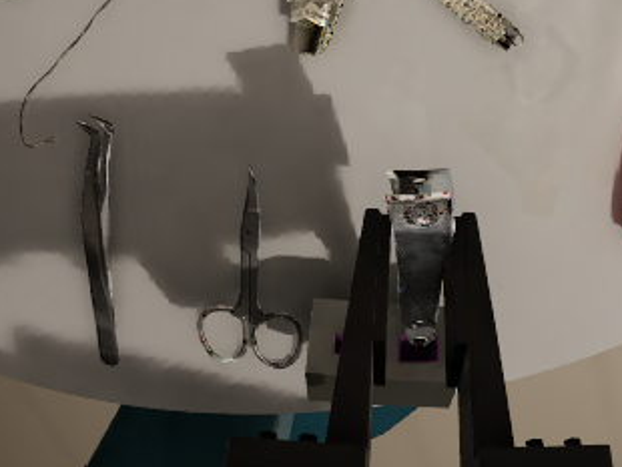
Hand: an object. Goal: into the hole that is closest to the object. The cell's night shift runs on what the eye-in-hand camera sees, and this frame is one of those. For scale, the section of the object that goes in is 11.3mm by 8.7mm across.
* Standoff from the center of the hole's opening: 2.7 mm
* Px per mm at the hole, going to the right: 2.9

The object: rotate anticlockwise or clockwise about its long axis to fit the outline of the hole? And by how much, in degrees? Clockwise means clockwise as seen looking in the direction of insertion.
Anticlockwise, 2.6 degrees
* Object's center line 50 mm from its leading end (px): (422, 245)
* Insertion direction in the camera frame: [-0.10, 0.62, 0.77]
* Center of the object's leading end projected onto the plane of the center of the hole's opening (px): (418, 341)
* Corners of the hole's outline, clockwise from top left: (400, 334), (437, 336), (437, 363), (399, 361)
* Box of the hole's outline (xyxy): [399, 334, 437, 363]
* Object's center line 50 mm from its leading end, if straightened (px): (440, 248)

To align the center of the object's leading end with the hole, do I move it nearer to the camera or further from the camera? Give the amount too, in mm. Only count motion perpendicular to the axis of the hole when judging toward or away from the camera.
Nearer, 2.8 mm

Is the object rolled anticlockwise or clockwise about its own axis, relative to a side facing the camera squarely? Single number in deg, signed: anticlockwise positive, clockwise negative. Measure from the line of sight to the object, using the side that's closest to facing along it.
-0.9
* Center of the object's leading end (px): (419, 338)

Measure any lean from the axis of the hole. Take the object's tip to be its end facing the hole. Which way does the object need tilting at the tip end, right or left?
Left

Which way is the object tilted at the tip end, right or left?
Right

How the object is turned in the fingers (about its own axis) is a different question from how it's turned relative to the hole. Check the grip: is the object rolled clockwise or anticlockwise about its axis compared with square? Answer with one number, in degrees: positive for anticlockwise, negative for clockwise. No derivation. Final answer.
-2.2
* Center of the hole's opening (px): (418, 349)
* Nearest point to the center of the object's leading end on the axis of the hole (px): (419, 345)
